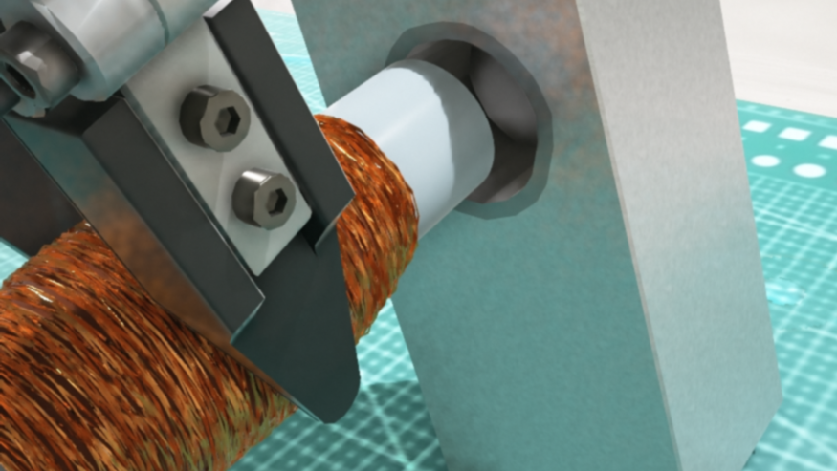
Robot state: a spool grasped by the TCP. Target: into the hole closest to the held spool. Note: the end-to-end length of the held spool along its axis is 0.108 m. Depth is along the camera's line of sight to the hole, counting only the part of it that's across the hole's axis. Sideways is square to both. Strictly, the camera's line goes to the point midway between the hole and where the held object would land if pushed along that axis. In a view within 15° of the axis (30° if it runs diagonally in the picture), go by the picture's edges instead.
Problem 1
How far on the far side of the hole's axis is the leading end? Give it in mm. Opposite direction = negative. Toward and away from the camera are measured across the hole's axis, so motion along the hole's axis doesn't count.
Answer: 3
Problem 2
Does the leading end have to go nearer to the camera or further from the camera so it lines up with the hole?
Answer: nearer
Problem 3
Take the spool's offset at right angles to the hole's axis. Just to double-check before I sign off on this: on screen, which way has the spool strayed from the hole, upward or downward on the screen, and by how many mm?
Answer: Upward, 2 mm
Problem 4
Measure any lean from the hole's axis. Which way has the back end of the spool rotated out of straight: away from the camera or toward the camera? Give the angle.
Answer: Away from the camera, 3°
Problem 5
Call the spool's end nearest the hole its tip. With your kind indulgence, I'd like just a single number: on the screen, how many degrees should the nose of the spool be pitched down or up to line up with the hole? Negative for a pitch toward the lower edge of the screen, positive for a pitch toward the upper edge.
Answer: -4°
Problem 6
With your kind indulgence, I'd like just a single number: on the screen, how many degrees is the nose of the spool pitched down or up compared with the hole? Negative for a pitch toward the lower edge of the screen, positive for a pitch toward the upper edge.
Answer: +4°
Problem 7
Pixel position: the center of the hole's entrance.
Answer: x=463, y=123
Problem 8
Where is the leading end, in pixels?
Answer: x=432, y=127
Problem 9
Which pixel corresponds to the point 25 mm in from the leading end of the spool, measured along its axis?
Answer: x=334, y=204
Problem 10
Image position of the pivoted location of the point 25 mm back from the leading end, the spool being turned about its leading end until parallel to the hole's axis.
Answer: x=332, y=191
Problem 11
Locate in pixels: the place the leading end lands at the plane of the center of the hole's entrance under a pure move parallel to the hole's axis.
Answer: x=446, y=118
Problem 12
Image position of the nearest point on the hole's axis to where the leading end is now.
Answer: x=448, y=132
